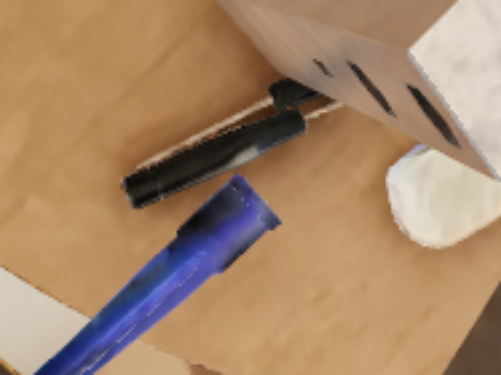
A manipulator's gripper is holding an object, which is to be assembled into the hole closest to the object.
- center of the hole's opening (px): (372, 89)
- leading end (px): (260, 197)
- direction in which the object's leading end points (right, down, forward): [0.74, -0.68, -0.03]
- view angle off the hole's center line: 78°
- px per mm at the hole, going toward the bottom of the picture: 5.8
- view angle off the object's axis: 87°
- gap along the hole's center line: 27.5 mm
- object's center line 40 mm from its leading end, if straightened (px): (88, 365)
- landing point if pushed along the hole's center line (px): (377, 81)

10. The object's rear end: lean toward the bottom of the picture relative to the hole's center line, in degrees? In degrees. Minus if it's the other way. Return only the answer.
-2

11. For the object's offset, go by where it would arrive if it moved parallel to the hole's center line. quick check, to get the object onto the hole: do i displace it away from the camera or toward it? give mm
away from the camera, 7.2 mm

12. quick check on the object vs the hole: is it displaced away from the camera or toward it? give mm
toward the camera, 7.2 mm

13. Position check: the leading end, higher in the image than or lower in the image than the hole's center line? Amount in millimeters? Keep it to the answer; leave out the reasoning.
higher, 0.4 mm

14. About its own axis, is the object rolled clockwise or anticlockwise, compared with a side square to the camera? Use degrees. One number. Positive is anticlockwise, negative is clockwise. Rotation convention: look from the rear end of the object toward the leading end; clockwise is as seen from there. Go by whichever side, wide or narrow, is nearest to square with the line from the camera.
-28
